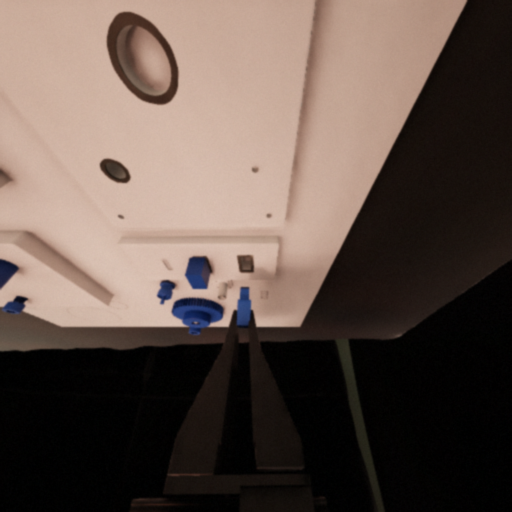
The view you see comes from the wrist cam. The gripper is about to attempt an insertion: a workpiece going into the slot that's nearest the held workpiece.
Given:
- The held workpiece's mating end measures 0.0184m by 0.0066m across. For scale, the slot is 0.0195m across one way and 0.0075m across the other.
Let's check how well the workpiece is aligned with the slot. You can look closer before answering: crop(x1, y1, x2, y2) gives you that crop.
crop(190, 210, 310, 330)
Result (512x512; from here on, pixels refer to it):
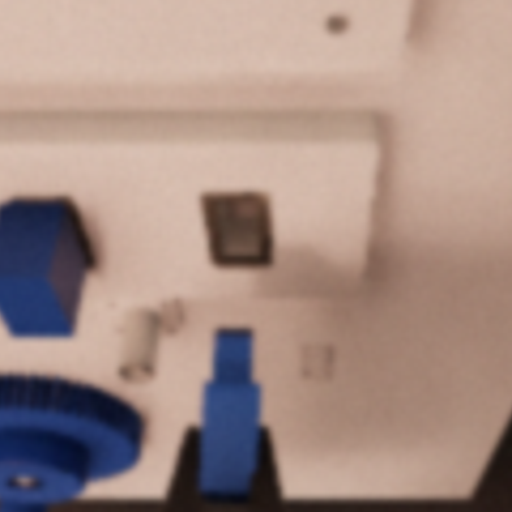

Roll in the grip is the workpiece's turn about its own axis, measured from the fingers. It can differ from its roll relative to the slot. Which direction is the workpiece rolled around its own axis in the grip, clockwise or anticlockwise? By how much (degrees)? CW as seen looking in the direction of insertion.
clockwise, 5°

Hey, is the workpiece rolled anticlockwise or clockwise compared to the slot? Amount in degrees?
clockwise, 6°

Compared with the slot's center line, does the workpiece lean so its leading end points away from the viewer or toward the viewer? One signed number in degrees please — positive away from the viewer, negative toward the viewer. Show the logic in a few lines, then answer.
If it were straight, the workpiece would be seen about 63° from end-on
It's seen about 71° from end-on
Its tail end leans 71 - 63 = 8° away from the viewer, so its leading end points toward the viewer
Answer: -8

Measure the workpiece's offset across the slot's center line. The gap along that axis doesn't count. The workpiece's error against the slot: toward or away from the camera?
Away

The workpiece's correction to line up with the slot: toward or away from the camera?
Toward

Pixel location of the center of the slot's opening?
(239, 232)

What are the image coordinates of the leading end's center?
(232, 346)

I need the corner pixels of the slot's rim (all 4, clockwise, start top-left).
(215, 201), (257, 201), (260, 260), (223, 260)

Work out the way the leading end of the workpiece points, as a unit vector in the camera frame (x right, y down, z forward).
[0.01, -0.87, 0.49]

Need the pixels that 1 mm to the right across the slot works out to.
5.3

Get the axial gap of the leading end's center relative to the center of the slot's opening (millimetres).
21.0 mm

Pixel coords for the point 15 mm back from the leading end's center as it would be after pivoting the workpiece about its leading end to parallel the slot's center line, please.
(228, 426)

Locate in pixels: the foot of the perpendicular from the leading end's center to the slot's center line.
(234, 330)

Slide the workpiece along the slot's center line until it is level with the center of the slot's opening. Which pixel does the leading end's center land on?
(236, 249)

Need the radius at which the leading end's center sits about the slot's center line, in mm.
5.9 mm
